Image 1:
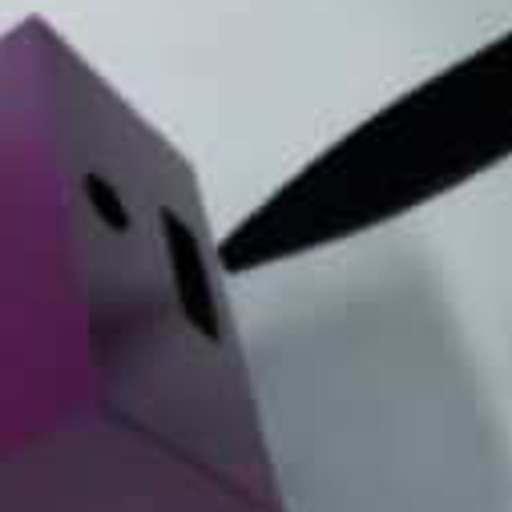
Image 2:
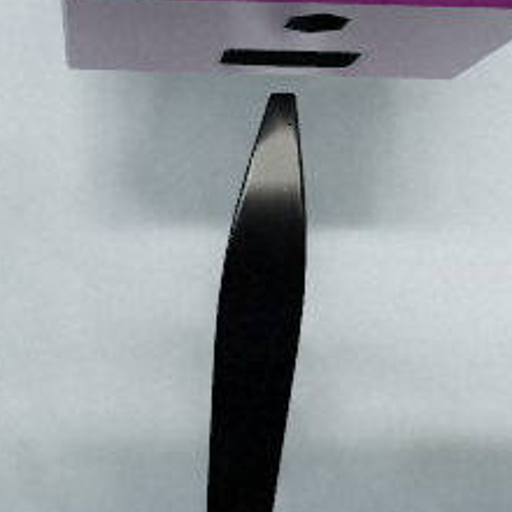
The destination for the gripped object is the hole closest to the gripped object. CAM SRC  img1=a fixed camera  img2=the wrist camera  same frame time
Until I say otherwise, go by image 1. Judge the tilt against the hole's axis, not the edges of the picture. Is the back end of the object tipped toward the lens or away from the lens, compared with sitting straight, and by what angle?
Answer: Toward the lens, 2°

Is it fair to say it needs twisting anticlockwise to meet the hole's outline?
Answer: No

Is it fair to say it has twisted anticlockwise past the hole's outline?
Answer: Yes

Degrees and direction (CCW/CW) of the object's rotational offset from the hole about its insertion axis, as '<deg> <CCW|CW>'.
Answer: 8 CCW
